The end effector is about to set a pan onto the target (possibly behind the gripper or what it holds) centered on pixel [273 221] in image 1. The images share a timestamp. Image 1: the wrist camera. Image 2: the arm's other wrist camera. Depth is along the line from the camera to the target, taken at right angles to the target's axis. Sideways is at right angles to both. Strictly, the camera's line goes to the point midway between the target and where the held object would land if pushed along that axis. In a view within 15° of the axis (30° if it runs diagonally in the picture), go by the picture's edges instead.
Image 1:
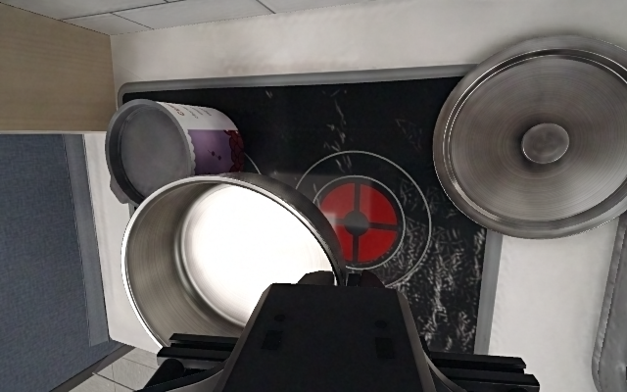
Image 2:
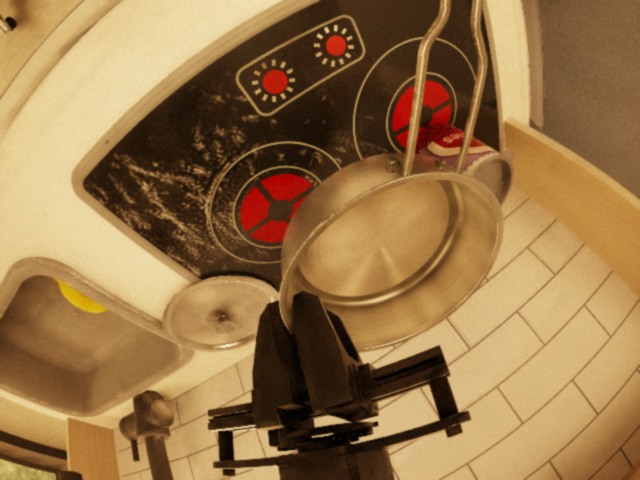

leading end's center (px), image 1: (255, 260)
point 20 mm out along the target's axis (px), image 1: (259, 229)
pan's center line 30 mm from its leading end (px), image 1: (224, 296)
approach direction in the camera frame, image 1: [0.35, -0.18, 0.92]
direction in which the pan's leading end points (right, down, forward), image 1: [0.23, -0.29, 0.93]
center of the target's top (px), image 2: (354, 152)
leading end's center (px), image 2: (377, 239)
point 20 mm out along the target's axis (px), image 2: (370, 166)
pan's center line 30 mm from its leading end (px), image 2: (405, 286)
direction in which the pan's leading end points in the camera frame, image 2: [-0.23, -0.62, 0.75]
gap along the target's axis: 65.4 mm
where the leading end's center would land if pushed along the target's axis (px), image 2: (322, 173)
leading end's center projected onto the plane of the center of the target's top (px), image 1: (305, 225)
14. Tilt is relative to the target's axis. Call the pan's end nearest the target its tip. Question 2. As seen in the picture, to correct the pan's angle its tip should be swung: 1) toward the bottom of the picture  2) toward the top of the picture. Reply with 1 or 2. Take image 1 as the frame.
1
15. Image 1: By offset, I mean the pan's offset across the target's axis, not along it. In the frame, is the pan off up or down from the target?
down
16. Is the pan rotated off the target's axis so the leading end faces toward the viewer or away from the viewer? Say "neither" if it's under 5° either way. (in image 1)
neither
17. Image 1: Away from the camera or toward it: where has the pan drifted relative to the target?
Toward it
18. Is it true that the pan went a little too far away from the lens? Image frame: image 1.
No
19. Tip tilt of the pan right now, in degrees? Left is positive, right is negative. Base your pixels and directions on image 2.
-5.4°
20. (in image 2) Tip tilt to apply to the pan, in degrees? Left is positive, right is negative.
+5.4°
